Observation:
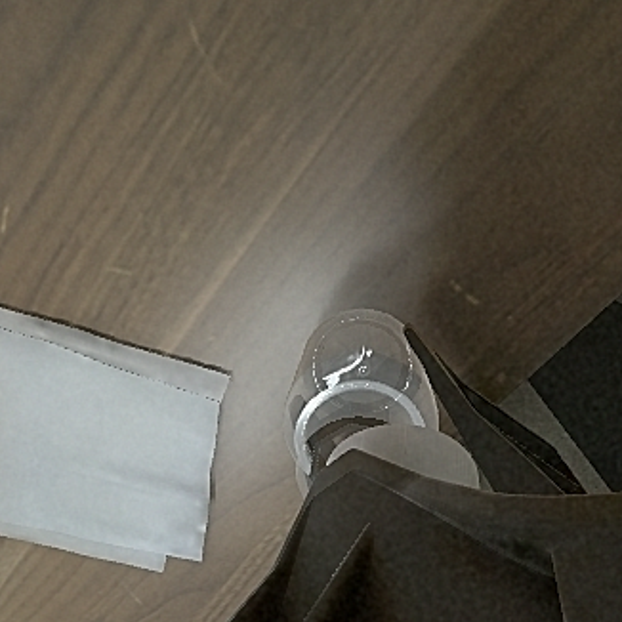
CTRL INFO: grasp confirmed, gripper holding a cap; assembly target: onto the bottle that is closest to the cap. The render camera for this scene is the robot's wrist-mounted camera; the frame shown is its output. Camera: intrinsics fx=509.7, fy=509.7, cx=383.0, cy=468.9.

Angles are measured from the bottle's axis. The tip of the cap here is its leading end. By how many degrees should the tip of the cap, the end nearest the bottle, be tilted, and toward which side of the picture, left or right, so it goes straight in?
5° to the left
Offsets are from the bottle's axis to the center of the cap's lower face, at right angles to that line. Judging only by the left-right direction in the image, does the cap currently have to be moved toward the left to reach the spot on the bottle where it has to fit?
Yes
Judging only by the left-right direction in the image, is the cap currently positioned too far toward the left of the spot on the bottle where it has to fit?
No
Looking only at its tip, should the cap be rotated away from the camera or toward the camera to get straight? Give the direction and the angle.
Away from the camera, 14°
